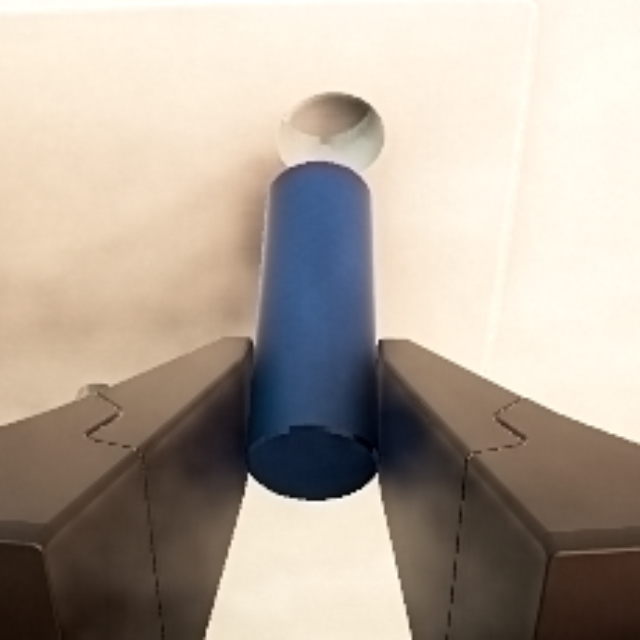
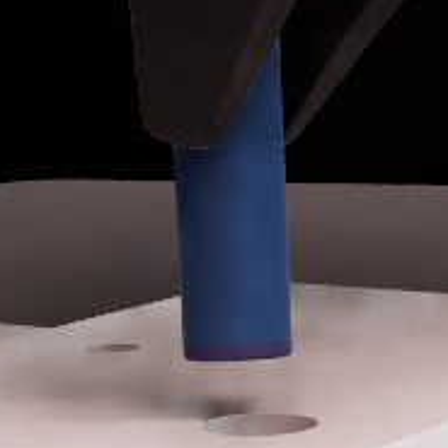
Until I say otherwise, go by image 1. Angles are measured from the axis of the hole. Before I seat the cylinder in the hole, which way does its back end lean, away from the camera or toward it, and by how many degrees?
Away from the camera, by 4 degrees.

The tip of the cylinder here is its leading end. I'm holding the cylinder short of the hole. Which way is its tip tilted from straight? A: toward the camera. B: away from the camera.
A

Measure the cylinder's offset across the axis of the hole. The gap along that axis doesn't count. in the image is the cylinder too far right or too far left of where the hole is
too far left

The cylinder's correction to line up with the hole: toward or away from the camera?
Toward

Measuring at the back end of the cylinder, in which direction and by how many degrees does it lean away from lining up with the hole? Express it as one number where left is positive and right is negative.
+5°

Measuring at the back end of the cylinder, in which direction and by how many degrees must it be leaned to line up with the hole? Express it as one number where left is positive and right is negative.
-5°
